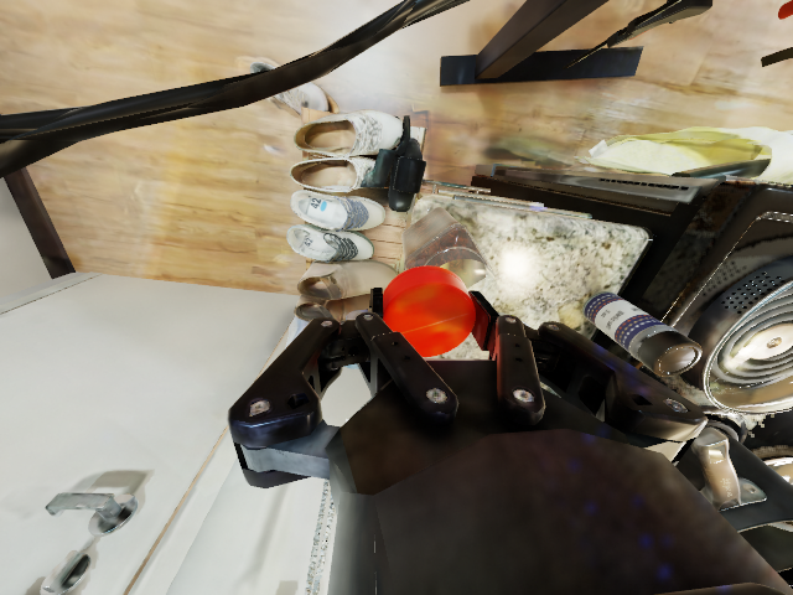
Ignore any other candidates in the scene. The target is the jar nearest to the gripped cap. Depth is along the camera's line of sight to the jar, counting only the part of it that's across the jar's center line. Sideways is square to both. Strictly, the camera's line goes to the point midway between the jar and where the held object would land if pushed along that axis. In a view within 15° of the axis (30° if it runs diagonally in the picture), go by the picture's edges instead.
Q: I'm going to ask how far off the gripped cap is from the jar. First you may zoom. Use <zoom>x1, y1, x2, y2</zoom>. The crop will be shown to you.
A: <zoom>280, 170, 510, 400</zoom>
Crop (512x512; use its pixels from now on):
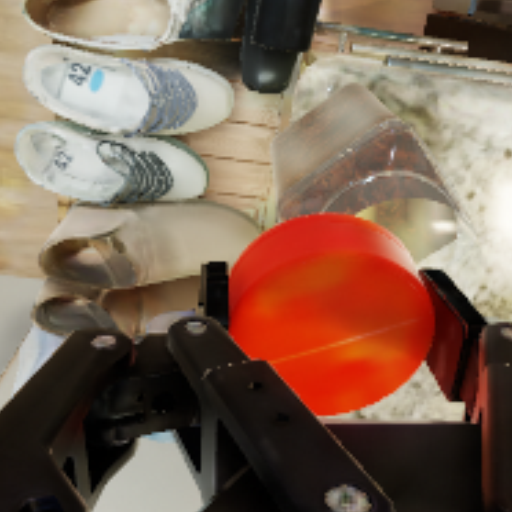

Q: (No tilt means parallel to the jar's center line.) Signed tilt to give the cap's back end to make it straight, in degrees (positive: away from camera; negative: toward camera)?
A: -5.4°

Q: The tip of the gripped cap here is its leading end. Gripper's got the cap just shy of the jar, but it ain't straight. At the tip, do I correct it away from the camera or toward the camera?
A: Away

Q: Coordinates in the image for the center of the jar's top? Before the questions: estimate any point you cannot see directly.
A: (399, 275)

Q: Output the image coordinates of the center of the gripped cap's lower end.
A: (320, 296)

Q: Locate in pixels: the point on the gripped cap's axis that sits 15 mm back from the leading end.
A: (328, 328)

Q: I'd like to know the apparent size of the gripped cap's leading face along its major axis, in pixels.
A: 193

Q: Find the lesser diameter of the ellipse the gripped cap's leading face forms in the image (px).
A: 154

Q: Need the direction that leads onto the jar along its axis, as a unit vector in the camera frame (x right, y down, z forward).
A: [-0.02, -0.47, 0.88]

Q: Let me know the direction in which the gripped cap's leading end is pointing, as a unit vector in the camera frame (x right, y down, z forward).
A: [-0.05, -0.54, 0.84]

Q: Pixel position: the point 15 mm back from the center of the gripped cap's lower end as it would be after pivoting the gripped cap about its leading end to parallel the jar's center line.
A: (326, 324)

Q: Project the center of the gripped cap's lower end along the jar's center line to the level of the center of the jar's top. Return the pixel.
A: (317, 282)
